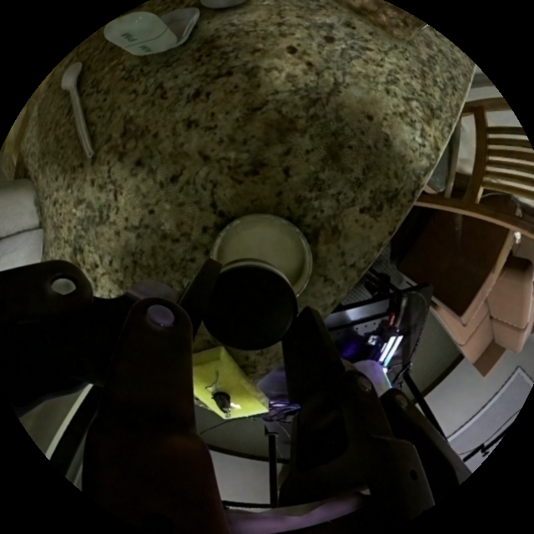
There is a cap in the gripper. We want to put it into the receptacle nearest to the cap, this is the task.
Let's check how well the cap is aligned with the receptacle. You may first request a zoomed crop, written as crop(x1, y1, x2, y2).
crop(170, 160, 360, 350)
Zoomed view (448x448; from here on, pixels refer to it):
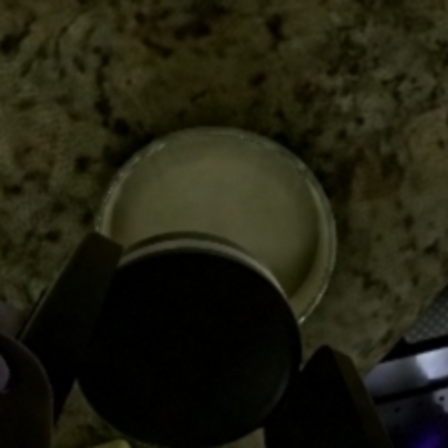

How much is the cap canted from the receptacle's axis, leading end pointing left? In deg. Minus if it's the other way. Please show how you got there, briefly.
Leading end at (185, 329)
10 mm back along its center line: (187, 356)
If it were straight, that would be at (181, 357)
The difference has a component of 5.6 px right
At about 5.69 px/mm, that's 5.6 / 5.69 = 1.0 mm
Its back end leans asin(1.0 / 10) = 6° that way, so its leading end points left
=> 6

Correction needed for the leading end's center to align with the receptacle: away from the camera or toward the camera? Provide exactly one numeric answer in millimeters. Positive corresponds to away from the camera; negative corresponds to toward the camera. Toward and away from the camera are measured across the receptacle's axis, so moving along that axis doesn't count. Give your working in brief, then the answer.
Leading end at (185, 329), receptacle at (214, 252)
Gap along the axis ≈ 52.1 mm
Pushed straight in, it lands at (197, 242)
Its miss has a component of 8.9 px toward the camera
Scale that way ≈ 3.18 px/mm
Offset = 8.9 / 3.18 = 2.8 mm
=> 2.8

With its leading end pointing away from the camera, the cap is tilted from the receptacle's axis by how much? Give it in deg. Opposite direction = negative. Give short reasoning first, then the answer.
If it were straight, the cap would be seen about 30° from end-on
It's seen about 28° from end-on
Its back end leans 30 - 28 = 2° toward the camera, so its leading end points away from the camera
=> 2

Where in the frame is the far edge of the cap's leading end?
(180, 411)

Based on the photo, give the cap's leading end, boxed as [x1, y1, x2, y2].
[82, 230, 286, 411]

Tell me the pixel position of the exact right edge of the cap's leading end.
(285, 332)

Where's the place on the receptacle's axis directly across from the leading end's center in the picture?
(211, 344)
